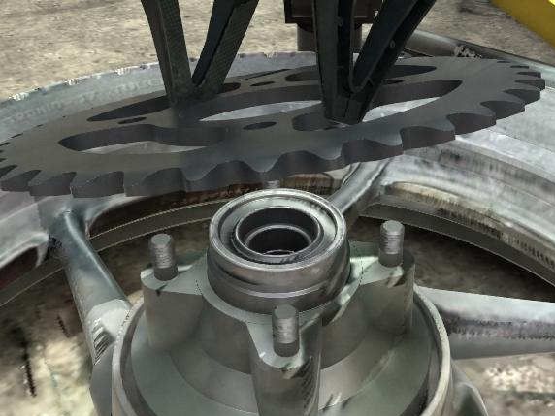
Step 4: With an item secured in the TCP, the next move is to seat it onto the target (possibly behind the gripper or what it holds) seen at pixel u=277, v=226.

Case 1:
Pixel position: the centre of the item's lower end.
(263, 117)
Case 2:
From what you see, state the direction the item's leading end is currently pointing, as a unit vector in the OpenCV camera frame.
[0.14, 0.94, 0.32]
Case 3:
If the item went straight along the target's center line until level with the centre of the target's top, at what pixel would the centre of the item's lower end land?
(269, 226)
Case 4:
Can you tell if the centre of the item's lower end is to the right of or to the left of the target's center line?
left
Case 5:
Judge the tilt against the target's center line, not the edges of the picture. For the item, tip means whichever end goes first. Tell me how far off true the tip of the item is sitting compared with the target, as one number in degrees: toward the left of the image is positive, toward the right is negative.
-6.5°
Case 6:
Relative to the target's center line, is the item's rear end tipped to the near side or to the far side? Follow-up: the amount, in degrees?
far side, 18.4°
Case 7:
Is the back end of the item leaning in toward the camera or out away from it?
away
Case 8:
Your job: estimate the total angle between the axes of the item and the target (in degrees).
19.5°
